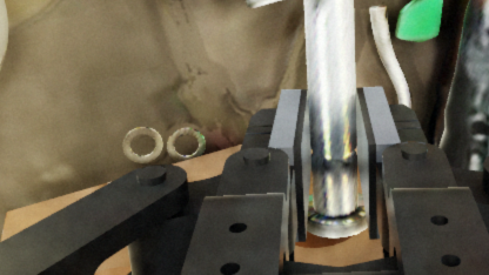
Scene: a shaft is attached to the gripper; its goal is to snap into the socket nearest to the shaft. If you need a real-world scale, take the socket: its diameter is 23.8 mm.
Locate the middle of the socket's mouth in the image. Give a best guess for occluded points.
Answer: (322, 221)
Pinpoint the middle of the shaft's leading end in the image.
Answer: (336, 220)
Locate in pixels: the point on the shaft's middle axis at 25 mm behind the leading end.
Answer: (333, 134)
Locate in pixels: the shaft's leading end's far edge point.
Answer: (333, 202)
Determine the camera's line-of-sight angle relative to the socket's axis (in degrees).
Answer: 57.6°
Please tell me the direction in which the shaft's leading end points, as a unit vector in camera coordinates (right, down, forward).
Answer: [0.03, 0.96, 0.28]
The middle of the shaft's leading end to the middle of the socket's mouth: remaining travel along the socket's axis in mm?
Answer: 1 mm
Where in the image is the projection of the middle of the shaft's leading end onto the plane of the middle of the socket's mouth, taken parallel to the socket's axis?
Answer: (336, 225)
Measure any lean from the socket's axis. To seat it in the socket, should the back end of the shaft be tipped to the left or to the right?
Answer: left
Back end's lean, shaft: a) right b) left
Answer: a
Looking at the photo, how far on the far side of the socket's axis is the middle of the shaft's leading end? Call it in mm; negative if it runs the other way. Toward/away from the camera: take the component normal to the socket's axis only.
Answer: -3
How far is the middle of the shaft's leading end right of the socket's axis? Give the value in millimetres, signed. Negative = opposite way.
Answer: 4
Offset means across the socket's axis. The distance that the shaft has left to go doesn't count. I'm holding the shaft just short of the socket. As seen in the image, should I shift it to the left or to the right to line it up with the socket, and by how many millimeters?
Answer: To the left, 4 mm
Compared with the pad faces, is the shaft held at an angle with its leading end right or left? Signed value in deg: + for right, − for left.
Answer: 0.0
